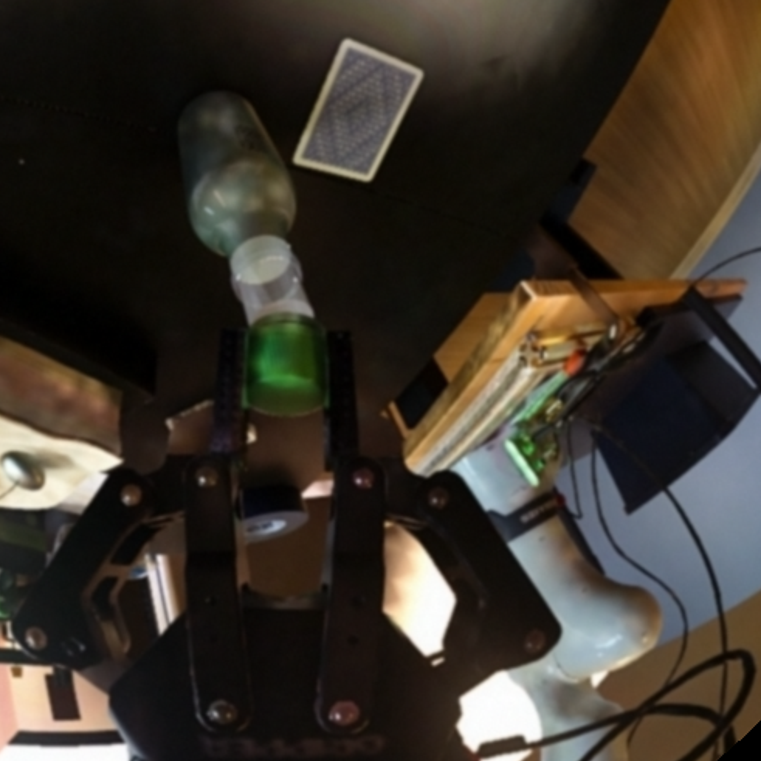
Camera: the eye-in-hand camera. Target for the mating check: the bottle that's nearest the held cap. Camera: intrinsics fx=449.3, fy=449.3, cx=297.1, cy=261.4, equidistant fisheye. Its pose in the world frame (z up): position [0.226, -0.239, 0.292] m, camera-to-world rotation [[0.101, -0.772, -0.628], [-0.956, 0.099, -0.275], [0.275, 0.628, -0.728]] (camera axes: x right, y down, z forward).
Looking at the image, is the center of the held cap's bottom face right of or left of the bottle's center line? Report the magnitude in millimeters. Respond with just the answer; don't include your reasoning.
0.0 mm

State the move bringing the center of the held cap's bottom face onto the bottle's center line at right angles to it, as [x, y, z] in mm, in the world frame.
[2.1, 0.7, 0.0]

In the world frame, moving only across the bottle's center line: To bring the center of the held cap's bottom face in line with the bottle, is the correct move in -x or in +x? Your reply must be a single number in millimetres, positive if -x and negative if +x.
-2.1

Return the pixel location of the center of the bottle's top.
(282, 323)

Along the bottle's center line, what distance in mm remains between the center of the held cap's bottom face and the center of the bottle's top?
3.8 mm

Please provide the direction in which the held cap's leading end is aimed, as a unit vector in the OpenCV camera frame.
[0.00, -0.71, 0.70]

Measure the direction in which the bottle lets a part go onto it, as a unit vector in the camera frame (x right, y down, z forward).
[-0.27, -0.63, 0.73]

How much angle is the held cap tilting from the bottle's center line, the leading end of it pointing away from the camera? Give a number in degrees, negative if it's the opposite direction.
-1

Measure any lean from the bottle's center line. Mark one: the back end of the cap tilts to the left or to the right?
left

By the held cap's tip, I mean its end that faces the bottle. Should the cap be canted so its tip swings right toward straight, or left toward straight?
Left

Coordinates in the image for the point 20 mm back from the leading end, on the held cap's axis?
(285, 391)

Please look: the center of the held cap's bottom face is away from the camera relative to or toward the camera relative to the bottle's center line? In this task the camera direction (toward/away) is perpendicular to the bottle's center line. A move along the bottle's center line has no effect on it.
Away

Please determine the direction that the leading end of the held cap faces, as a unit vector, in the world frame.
[0.11, -0.27, -0.96]

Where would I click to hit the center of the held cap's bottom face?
(287, 335)

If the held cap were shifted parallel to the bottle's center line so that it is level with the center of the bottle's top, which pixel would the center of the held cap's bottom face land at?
(284, 327)

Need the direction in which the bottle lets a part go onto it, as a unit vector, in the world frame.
[0.00, 0.00, -1.00]
